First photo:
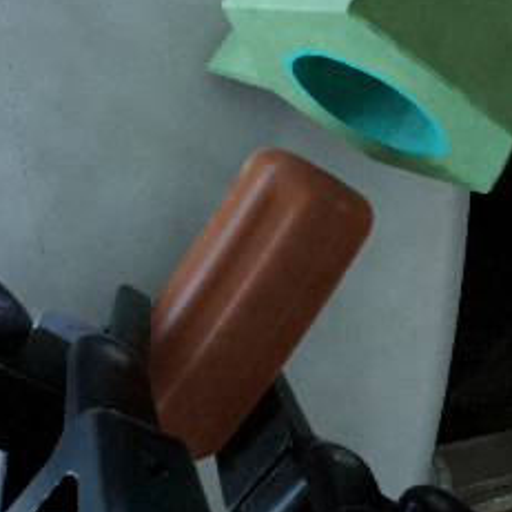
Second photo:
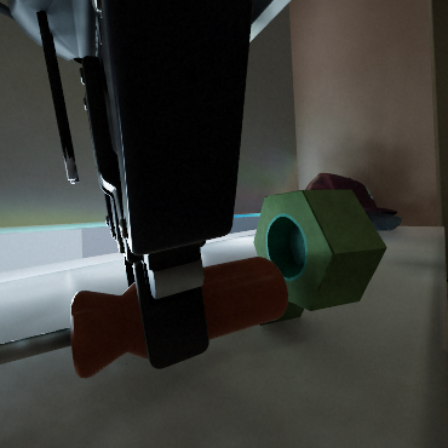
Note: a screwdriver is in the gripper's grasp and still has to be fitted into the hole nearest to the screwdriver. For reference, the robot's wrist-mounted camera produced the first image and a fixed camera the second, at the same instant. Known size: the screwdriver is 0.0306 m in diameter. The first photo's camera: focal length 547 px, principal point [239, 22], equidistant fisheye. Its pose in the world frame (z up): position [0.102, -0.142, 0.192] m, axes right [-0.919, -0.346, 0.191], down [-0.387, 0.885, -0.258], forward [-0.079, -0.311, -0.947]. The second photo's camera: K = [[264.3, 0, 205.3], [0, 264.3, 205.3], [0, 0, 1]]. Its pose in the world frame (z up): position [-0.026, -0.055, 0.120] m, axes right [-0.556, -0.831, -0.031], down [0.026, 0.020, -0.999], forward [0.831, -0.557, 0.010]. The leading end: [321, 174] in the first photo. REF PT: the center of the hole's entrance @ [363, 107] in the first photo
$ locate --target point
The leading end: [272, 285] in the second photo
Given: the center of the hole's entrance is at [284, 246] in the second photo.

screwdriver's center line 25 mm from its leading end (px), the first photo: [258, 274]
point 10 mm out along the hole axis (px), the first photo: [336, 152]
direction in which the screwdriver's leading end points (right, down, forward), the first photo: [0.54, -0.80, 0.25]
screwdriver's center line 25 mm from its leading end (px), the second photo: [226, 297]
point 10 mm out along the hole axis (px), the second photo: [268, 248]
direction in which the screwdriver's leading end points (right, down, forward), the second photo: [0.92, -0.09, 0.38]
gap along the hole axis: 12 mm
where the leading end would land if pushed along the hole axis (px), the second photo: [291, 282]
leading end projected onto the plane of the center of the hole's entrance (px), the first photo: [349, 129]
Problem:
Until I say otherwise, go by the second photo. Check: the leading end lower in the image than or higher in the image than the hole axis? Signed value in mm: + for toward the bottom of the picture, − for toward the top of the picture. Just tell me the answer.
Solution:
18
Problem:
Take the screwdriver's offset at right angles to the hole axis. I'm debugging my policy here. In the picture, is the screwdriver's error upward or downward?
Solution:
Downward
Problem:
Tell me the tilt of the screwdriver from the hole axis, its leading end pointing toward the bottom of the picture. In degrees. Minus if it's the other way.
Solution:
-4.3
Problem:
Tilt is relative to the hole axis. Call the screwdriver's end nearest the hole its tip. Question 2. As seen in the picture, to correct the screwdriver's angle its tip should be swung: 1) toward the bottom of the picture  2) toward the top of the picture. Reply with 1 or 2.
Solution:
1
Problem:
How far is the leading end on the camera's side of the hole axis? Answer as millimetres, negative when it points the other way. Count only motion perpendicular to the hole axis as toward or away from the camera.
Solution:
0
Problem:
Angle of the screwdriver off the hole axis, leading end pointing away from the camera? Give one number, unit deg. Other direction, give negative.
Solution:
1.0
